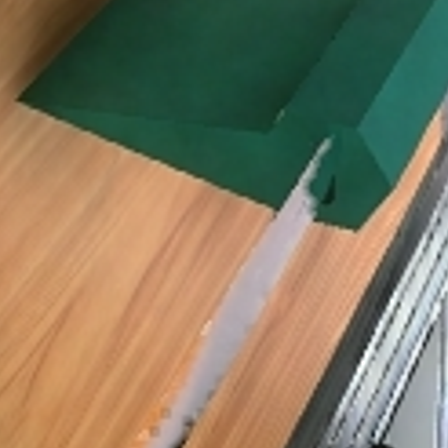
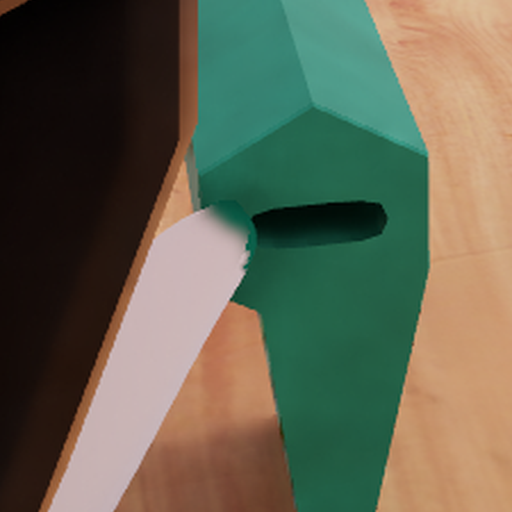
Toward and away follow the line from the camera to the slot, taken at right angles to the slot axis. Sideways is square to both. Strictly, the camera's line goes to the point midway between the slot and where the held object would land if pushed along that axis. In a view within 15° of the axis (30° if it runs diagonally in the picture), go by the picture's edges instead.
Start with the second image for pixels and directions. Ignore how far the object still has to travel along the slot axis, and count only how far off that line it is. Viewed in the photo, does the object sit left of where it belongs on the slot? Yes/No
Yes

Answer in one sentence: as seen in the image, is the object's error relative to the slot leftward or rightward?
Its error is leftward.

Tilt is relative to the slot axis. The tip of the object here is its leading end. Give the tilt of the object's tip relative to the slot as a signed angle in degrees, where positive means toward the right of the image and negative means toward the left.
+15°

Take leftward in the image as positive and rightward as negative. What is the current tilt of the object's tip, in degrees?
-15°

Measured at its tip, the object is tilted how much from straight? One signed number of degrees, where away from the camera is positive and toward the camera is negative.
+11°

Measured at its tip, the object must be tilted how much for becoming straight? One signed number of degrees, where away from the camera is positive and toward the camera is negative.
-11°

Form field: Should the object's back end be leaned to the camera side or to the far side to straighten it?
The back end should be leaned 11° to the far side.

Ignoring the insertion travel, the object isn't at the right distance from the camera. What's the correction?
Move it farther from the camera.
